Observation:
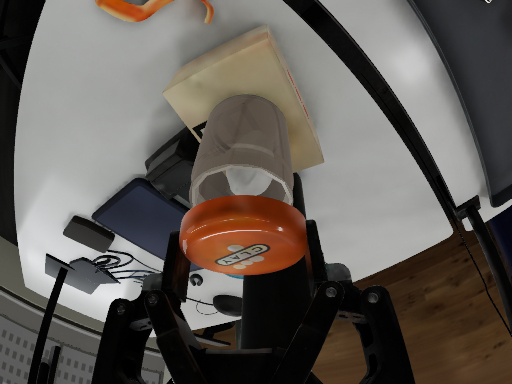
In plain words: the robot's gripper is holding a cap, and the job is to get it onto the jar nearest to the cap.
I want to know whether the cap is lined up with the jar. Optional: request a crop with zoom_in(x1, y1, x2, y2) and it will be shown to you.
zoom_in(140, 70, 370, 300)
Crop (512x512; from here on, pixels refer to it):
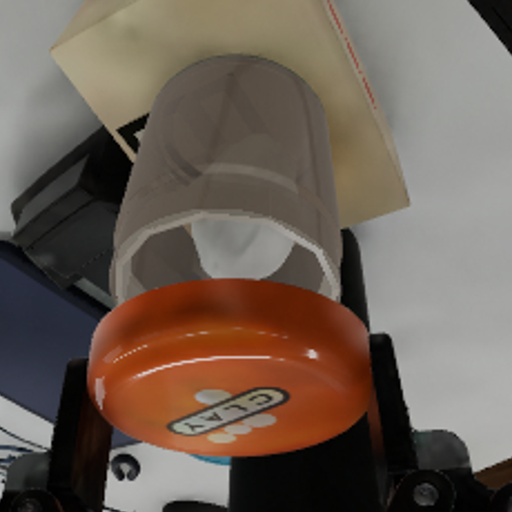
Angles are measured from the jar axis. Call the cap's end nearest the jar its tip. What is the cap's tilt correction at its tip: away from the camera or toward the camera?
The tip needs 6° away from the camera.
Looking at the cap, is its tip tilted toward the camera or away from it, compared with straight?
toward
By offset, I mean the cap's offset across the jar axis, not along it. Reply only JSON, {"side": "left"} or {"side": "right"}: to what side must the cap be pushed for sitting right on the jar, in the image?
{"side": "left"}
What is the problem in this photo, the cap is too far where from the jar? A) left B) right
B
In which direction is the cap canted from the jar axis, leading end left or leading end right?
Left
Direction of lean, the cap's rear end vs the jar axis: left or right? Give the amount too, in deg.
Right, 3°
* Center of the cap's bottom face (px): [231, 360]
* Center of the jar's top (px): [225, 298]
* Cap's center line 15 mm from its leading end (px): [231, 413]
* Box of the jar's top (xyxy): [115, 214, 336, 361]
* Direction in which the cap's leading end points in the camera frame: [-0.02, -0.79, 0.61]
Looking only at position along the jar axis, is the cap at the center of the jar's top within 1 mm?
No
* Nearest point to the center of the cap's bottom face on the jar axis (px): [220, 365]
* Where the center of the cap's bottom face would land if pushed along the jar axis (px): [235, 292]
